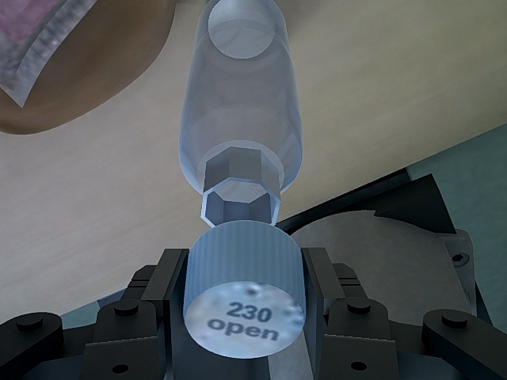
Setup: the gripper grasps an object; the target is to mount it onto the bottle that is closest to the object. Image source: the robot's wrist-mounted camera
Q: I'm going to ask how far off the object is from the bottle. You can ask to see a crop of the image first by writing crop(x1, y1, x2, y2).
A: crop(90, 120, 340, 370)
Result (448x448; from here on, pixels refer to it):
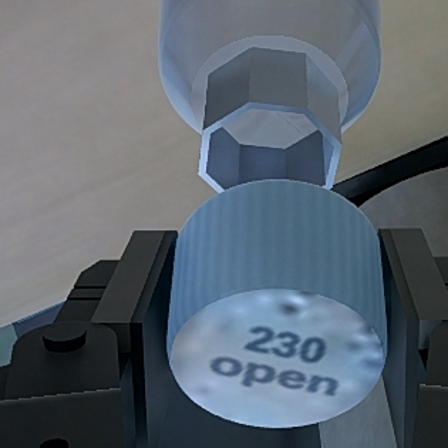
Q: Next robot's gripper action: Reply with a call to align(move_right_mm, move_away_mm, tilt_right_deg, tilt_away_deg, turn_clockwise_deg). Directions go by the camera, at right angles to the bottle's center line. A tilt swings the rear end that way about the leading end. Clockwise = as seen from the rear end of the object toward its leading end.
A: align(-1.6, 5.1, 1, 1, 0)
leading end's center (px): (278, 255)
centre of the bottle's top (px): (269, 159)
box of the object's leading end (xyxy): [175, 176, 381, 324]
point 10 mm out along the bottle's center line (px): (269, 194)
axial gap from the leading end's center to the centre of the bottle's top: 30 mm
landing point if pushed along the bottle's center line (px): (277, 139)
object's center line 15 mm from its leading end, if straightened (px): (278, 326)
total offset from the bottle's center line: 5 mm
